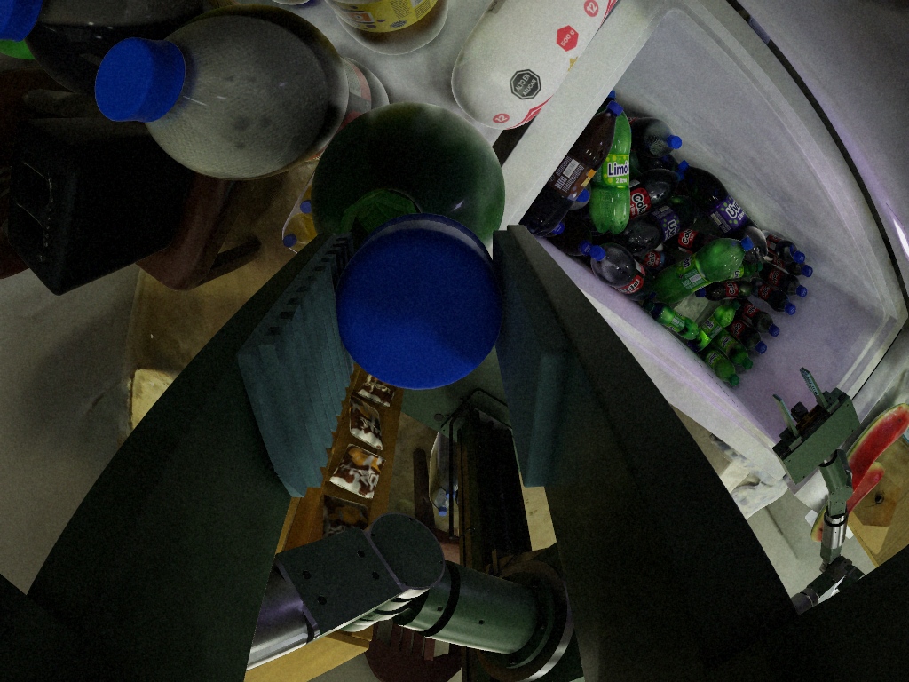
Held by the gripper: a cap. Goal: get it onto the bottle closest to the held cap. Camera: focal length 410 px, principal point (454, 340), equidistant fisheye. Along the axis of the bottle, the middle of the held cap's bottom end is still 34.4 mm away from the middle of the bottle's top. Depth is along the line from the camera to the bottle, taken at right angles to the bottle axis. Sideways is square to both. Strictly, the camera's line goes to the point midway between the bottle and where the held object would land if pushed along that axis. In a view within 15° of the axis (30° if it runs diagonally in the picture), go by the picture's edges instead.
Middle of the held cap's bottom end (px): (422, 287)
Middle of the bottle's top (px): (376, 239)
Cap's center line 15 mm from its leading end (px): (418, 310)
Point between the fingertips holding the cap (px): (422, 282)
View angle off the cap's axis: 16°
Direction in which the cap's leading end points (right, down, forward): [-0.03, -0.39, 0.92]
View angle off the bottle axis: 17°
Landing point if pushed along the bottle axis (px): (430, 247)
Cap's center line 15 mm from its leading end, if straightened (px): (416, 317)
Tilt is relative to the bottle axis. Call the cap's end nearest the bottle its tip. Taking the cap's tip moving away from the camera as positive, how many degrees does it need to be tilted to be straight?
-5°
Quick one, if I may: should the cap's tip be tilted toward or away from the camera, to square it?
Toward
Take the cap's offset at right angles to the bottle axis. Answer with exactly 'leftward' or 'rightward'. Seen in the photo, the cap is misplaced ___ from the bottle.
rightward
